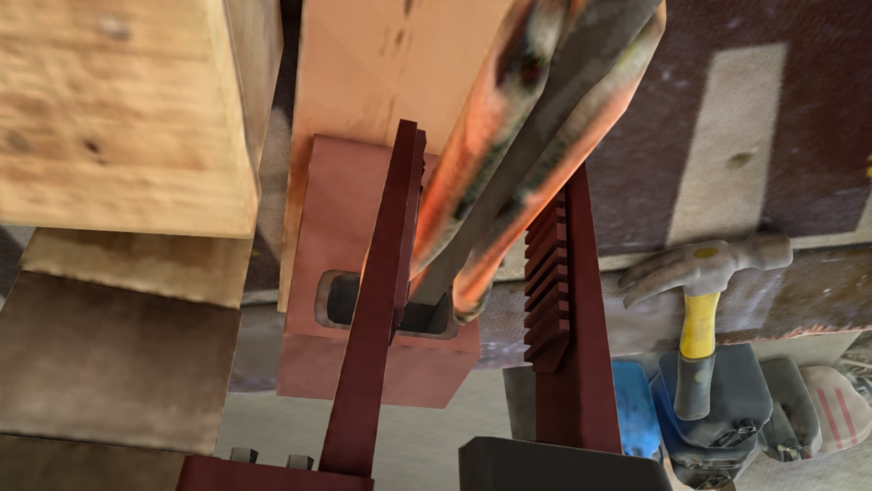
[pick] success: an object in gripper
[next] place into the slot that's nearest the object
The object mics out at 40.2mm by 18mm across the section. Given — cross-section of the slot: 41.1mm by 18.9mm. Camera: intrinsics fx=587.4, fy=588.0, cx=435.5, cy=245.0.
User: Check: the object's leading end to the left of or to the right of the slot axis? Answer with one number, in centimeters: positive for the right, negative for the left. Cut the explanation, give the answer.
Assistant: 0.73
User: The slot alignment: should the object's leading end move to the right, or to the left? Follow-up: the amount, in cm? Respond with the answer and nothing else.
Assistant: left, 0.73 cm
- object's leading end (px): [417, 292]
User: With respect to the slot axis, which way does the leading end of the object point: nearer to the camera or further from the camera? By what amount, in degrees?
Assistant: further, 14°
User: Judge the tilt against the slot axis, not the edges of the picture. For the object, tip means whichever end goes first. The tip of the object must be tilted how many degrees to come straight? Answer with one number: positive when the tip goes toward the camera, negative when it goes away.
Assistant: +14°
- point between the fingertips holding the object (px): [481, 171]
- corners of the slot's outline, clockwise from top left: [330, 273], [447, 288], [449, 335], [325, 322]
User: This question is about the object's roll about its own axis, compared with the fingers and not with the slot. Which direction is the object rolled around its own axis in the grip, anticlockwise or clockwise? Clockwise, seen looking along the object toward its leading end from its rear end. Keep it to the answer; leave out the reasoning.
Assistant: anticlockwise
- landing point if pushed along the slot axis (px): [413, 302]
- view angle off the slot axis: 33°
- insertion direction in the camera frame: [-0.25, 0.60, 0.76]
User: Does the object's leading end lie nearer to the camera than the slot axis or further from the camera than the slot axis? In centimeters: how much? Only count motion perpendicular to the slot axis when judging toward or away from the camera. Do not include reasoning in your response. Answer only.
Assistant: further, 0.42 cm
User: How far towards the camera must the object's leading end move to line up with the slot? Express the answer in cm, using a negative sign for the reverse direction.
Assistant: 0.42
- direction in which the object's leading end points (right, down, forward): [-0.22, 0.38, 0.90]
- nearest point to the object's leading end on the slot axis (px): [393, 294]
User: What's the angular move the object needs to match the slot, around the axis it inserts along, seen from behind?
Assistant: 2 degrees counterclockwise
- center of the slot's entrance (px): [389, 304]
